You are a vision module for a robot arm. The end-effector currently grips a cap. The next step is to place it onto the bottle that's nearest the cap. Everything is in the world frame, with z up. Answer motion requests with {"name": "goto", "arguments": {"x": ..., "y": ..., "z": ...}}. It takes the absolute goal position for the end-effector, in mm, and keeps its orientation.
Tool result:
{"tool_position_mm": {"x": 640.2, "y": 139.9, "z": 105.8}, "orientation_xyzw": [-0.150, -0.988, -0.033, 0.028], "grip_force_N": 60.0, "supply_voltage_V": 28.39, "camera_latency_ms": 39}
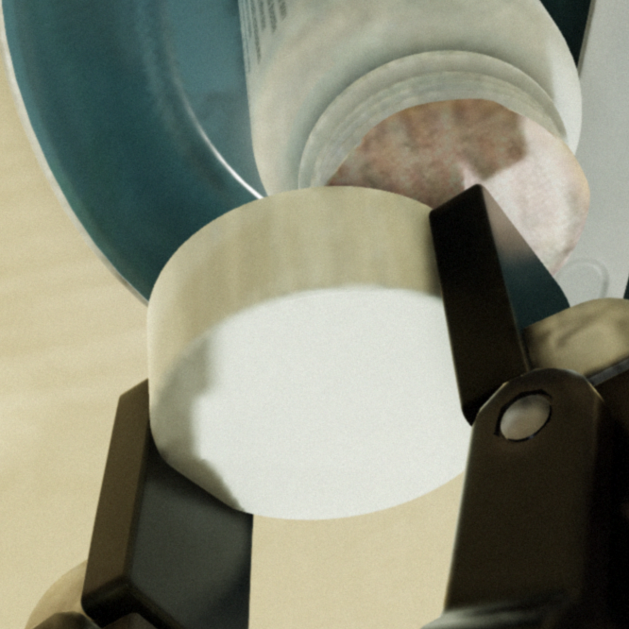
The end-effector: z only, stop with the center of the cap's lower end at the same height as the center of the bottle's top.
{"name": "goto", "arguments": {"x": 640.2, "y": 139.9, "z": 94.5}}
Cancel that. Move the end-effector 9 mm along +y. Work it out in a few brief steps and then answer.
Now at {"x": 640.2, "y": 139.9, "z": 105.8}
Move by {"x": 0.0, "y": 9.0, "z": 0.0}
x: 640.2 + 0.0 = 640.2
y: 139.9 + 9.0 = 148.9
z: 105.8 + 0.0 = 105.8
So: {"name": "goto", "arguments": {"x": 640.2, "y": 148.9, "z": 105.8}}
